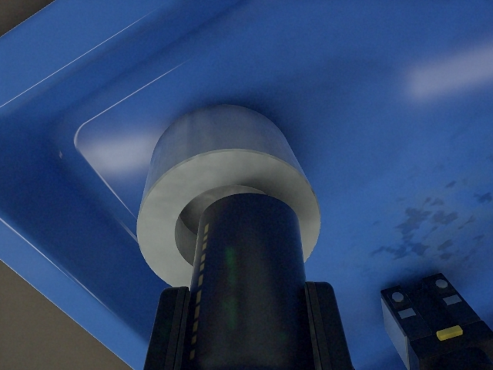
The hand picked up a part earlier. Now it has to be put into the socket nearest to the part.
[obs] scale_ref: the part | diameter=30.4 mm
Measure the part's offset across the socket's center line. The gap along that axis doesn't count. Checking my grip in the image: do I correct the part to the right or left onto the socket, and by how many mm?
Left, 6 mm
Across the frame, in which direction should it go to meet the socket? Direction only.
left
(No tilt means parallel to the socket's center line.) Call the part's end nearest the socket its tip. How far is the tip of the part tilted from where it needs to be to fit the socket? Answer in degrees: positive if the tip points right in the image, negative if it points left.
+8.8°
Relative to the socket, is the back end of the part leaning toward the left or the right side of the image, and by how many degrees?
Toward the left side, 8.8 degrees
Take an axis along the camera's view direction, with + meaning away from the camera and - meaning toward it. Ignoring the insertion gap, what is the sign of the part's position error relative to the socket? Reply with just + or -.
-
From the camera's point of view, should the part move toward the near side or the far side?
Toward the far side.
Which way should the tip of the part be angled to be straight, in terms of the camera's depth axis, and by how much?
Away from the camera, 12.5°
